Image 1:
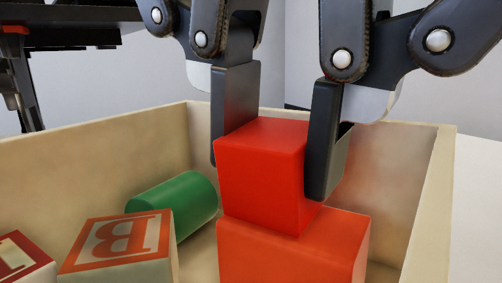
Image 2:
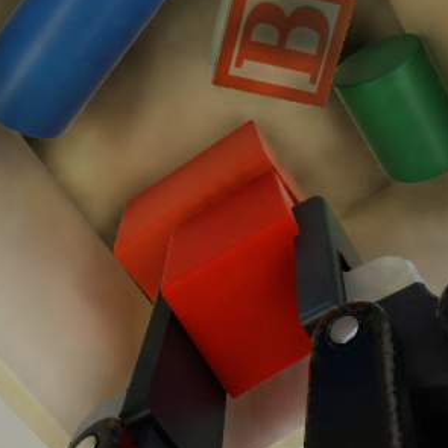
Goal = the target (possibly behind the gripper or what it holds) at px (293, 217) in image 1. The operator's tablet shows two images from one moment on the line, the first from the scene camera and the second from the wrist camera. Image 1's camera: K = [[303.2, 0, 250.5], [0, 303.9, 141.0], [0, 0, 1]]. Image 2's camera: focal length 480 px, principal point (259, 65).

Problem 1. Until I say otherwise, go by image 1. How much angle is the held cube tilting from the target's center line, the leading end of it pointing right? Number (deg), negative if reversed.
3
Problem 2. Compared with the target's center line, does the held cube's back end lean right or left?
left
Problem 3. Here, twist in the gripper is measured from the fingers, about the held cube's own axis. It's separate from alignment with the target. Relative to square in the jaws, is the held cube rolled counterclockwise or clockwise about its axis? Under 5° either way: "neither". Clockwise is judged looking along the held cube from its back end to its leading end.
neither
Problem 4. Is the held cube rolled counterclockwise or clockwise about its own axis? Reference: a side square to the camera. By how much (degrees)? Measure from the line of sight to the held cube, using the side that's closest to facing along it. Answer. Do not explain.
clockwise, 31°
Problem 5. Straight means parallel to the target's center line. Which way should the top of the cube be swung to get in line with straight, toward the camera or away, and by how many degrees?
Away from the camera, 5°
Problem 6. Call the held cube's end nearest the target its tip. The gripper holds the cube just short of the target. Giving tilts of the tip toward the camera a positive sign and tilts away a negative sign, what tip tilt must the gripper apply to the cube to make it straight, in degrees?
+5°
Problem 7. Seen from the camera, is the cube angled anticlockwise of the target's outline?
No
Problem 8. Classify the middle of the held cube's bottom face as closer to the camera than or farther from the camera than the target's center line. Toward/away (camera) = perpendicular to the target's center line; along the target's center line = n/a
farther
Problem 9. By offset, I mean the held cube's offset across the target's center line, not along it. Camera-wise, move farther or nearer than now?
Nearer
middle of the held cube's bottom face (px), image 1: (278, 204)
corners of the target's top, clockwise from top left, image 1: (214, 220), (255, 187), (372, 214), (353, 264)
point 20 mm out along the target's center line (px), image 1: (294, 164)
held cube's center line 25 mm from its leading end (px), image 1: (273, 142)
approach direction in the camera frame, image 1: [0.03, 0.95, 0.30]
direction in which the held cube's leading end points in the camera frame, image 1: [0.10, 0.92, 0.37]
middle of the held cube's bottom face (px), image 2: (250, 241)
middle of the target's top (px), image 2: (219, 245)
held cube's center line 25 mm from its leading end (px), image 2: (258, 298)
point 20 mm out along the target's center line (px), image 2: (224, 296)
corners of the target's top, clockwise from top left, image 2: (110, 255), (265, 153), (323, 235), (177, 331)
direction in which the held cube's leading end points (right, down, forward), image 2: [-0.09, -0.12, 0.99]
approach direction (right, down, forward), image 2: [-0.13, -0.21, 0.97]
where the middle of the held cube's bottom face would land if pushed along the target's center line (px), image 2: (249, 237)
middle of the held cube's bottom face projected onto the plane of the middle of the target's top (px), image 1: (278, 209)
